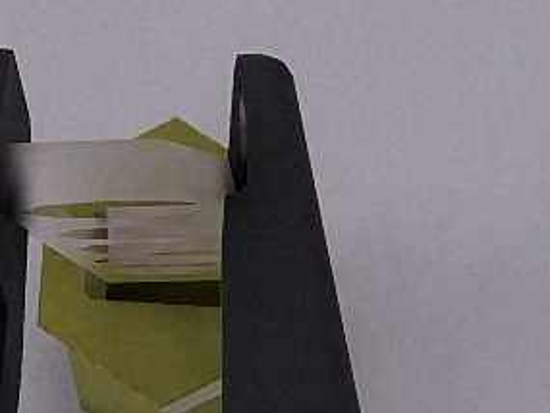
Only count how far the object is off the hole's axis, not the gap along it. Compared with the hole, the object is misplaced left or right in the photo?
Right

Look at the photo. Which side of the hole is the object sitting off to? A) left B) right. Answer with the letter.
B

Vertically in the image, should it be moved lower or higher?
Lower

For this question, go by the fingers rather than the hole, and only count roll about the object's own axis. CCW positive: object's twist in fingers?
+4°

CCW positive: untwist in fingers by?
-4°

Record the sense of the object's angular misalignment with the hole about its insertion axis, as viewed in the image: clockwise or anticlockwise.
anticlockwise

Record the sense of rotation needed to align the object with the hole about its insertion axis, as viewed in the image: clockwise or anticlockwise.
clockwise

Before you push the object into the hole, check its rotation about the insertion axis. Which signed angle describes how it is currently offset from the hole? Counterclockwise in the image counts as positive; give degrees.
+5°
